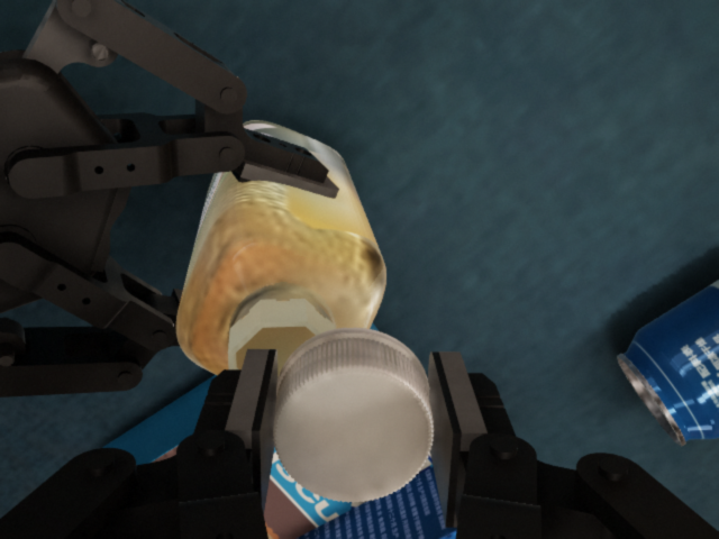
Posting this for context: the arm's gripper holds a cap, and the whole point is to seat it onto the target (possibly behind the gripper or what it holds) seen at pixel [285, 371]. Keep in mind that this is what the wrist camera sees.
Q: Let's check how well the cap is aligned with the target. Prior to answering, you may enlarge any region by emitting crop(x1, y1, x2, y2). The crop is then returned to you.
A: crop(210, 169, 580, 539)
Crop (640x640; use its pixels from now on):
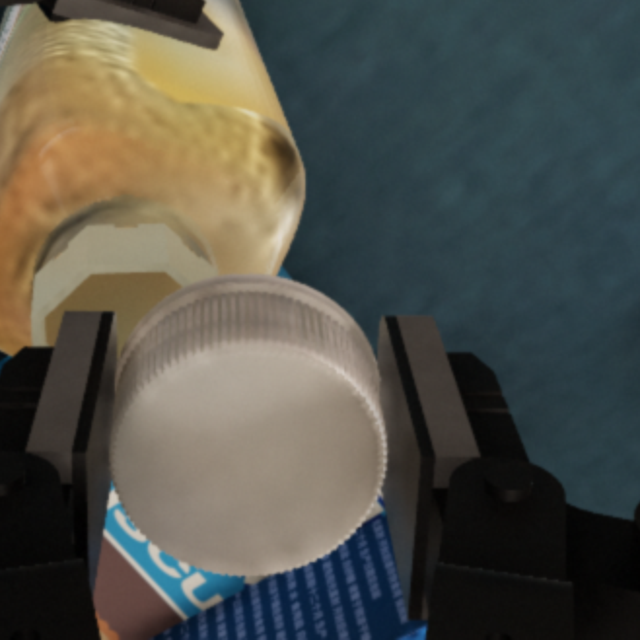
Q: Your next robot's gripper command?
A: Tilt the cap's tail end 5° right, pivoting on its leading end. Shift the cap 15.7 mm left and 2.0 mm away from the camera. Then push it straight on.
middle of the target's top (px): (130, 350)
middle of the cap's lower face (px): (246, 393)
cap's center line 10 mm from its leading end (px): (247, 432)
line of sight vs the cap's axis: 30°
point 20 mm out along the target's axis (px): (135, 421)
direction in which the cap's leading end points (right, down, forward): [-0.03, -0.36, 0.93]
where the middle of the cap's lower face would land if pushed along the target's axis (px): (231, 323)
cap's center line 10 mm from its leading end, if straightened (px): (255, 433)
